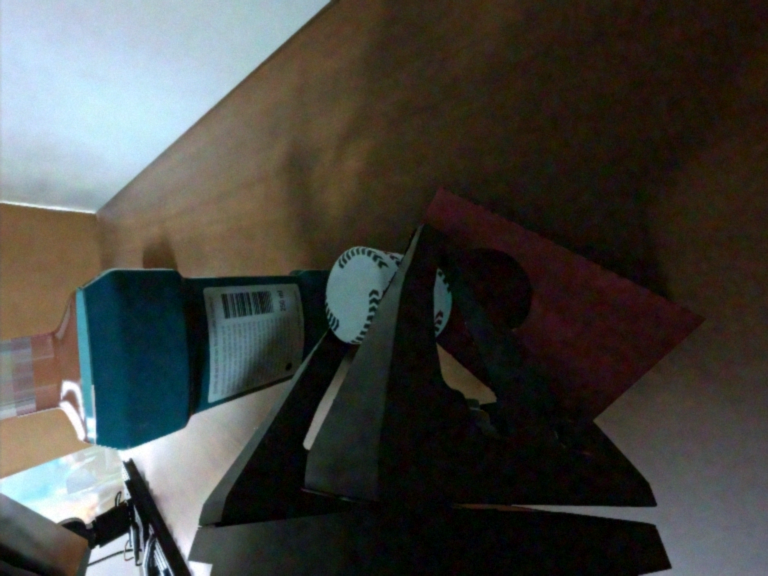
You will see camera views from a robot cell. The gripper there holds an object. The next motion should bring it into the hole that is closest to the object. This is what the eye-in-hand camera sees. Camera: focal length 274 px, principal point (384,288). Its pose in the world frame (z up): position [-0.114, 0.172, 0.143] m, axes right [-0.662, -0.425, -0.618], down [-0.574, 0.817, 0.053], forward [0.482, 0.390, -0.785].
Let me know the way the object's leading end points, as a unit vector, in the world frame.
[-0.23, 0.04, -0.97]
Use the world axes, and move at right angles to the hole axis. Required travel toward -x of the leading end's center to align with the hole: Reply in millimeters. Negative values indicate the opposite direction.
16.5
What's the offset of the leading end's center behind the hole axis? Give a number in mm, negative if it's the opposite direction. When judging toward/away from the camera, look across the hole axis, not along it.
22.3
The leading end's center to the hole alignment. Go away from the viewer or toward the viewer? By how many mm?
Toward, 22.3 mm
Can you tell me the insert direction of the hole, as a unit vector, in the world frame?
[0.00, 0.00, -1.00]
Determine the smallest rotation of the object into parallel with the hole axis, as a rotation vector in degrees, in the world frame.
[-2, -13, 0]
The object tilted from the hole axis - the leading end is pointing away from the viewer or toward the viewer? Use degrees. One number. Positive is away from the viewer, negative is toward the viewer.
-8
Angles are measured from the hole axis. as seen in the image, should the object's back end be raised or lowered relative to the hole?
it should be lowered.
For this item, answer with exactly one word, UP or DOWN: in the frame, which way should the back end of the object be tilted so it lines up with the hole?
DOWN
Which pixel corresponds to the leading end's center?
(418,301)
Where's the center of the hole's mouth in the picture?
(480,294)
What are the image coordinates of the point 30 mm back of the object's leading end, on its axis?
(358,295)
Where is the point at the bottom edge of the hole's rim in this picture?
(490,340)
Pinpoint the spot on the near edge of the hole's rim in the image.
(530,284)
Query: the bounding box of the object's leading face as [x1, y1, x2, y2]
[390, 261, 453, 343]
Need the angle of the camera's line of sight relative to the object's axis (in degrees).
40 deg
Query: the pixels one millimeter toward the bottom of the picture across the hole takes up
2.7
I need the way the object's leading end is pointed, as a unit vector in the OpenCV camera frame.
[0.73, 0.11, 0.67]
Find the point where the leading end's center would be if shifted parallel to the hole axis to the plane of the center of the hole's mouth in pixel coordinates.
(427,300)
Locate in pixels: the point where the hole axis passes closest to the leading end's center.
(473,295)
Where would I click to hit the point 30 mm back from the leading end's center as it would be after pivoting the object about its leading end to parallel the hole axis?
(368,310)
